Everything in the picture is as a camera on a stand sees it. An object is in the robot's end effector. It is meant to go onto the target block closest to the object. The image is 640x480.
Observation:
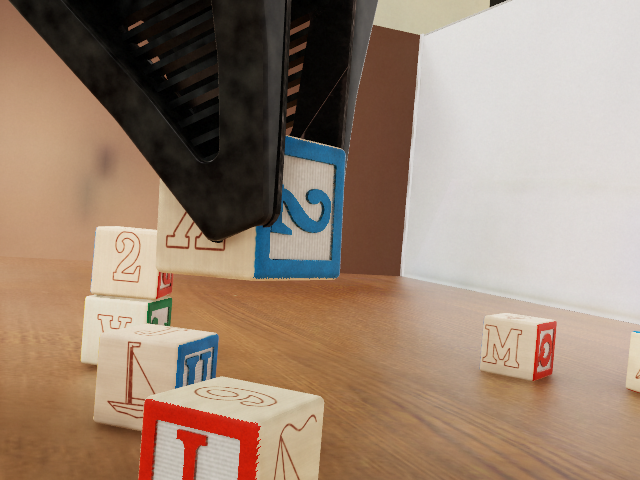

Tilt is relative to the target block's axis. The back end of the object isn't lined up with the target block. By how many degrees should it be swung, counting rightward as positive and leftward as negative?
+2°

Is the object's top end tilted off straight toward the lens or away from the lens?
Away from the lens, 2 degrees.

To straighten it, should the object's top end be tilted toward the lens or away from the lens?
Toward the lens, 2 degrees.

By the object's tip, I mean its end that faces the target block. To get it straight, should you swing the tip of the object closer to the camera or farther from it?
farther
